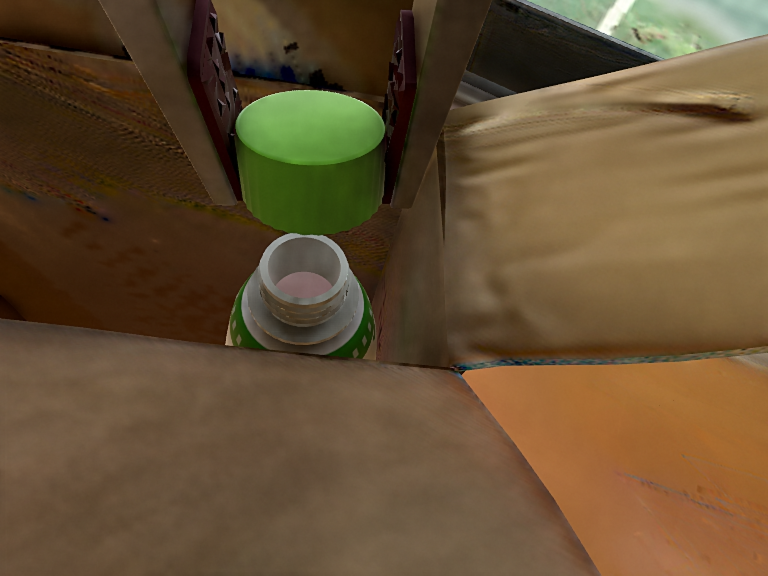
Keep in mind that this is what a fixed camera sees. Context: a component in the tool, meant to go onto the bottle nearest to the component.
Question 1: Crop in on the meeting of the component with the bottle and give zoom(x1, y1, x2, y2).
zoom(100, 70, 440, 410)
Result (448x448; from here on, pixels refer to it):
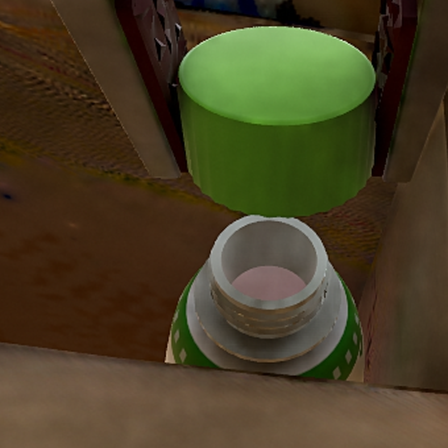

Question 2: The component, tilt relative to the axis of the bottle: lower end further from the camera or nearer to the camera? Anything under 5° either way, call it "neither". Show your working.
If it were straight, the component would be seen about 42° from end-on
It's seen about 54° from end-on
Its top leans 54 - 42 = 12° further from the camera, so its lower end points nearer to the camera
=> Nearer

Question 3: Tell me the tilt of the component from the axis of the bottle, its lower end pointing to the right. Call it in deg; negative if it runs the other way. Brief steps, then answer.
Lower end at (282, 157)
10 mm back along its center line: (280, 105)
If it were straight, that would be at (283, 114)
The difference has a component of 3.8 px to the left
At about 6.37 px/mm, that's 3.8 / 6.37 = 0.6 mm
Its top leans asin(0.6 / 10) = 3° that way, so its lower end points to the right
=> 3

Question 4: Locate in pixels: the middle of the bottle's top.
(269, 258)

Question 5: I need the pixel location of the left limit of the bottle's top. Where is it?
(210, 256)

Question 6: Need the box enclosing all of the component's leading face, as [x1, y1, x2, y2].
[187, 107, 373, 218]

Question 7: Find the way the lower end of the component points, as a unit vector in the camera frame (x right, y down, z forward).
[-0.08, 0.67, 0.74]

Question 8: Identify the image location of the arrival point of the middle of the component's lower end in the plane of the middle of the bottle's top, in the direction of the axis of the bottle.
(278, 259)
